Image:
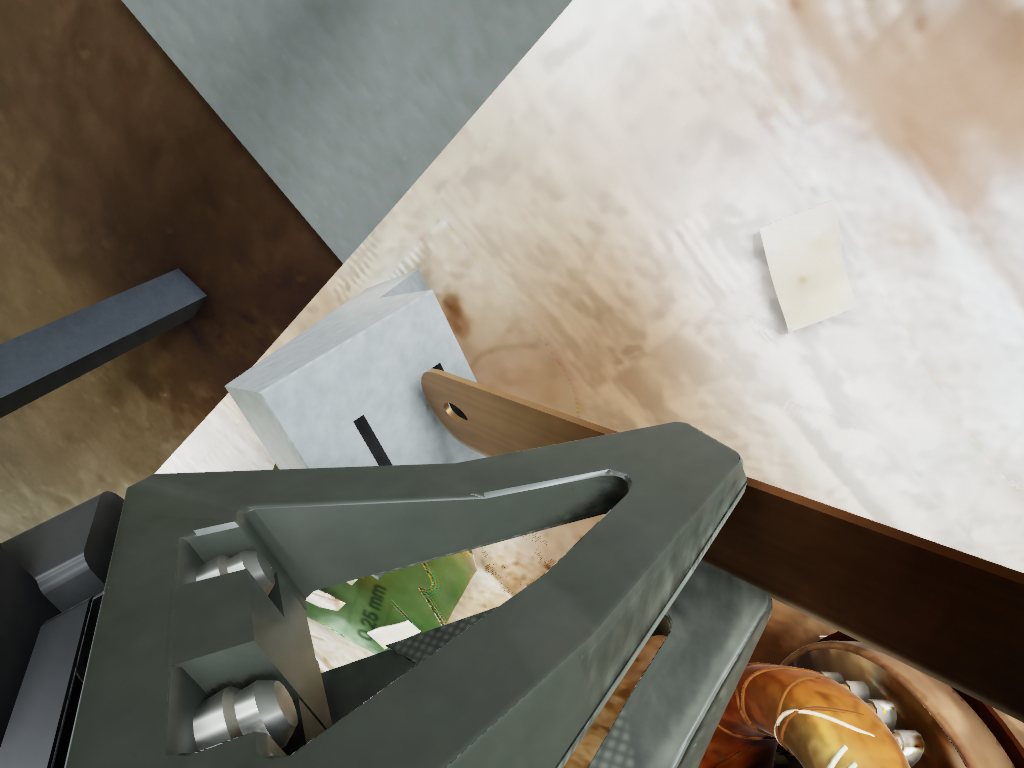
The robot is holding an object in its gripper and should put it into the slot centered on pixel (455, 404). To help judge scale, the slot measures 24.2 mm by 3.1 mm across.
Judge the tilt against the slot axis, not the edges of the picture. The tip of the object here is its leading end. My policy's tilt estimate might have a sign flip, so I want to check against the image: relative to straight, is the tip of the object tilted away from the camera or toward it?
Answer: The tip is tilted toward the camera.

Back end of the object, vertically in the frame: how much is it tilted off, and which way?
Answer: 9°, down

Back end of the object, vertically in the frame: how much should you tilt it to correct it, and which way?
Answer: 9°, up

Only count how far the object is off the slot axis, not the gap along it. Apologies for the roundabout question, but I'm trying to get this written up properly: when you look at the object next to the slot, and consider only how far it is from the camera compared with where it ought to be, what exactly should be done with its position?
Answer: Move it farther from the camera
